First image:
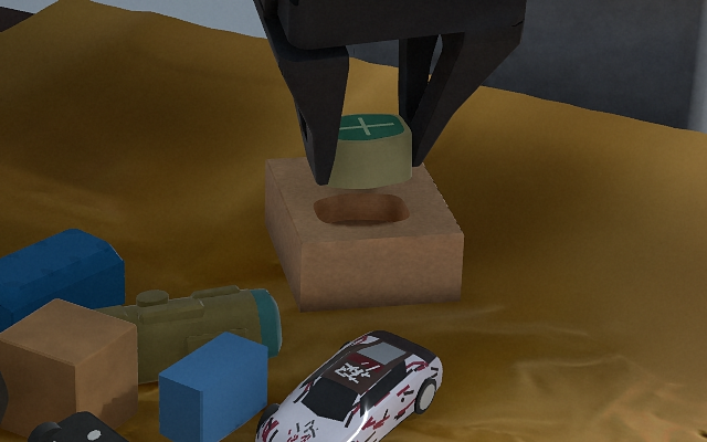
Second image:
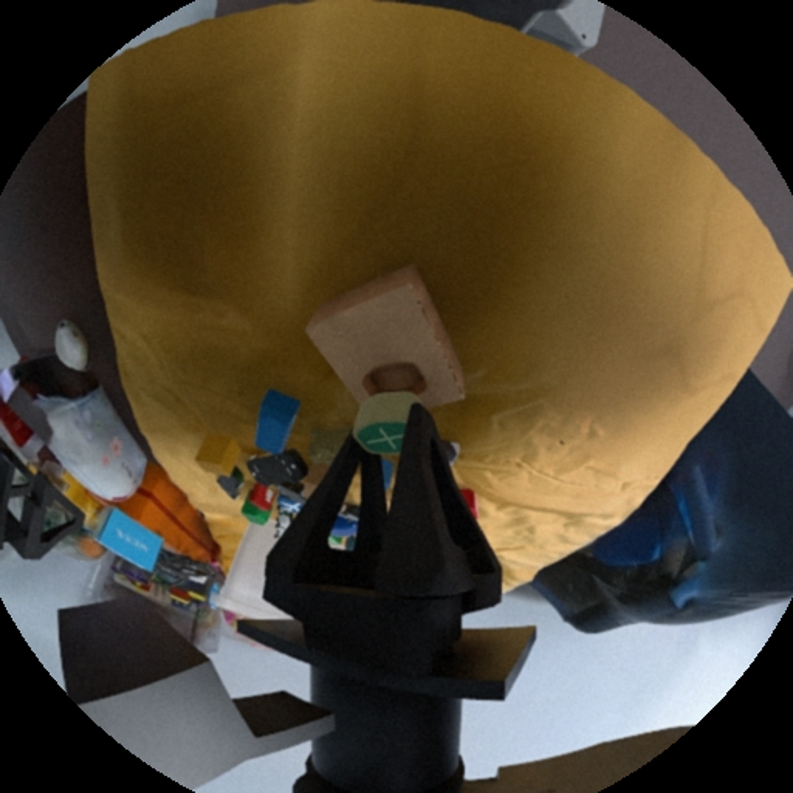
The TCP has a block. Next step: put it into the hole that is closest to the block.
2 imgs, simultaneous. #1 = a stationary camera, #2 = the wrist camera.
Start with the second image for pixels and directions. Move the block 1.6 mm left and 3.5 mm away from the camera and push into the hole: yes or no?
No. That move goes the wrong way. Tilt the block's back end 2° right, pivoting on its leading end. Shift the block 1.6 mm left and 3.5 mm toward the camera. Then slide it straight in.
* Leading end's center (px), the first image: [363, 172]
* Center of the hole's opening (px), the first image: [361, 209]
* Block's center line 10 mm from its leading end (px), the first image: [363, 144]
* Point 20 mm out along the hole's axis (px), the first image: [363, 154]
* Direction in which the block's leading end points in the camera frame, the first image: [0.01, 0.90, 0.44]
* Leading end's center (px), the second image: [392, 411]
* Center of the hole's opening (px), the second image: [393, 384]
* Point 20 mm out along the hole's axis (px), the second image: [388, 413]
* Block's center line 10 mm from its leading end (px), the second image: [389, 427]
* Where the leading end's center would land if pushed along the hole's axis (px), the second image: [396, 389]
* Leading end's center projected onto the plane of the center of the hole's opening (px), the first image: [361, 214]
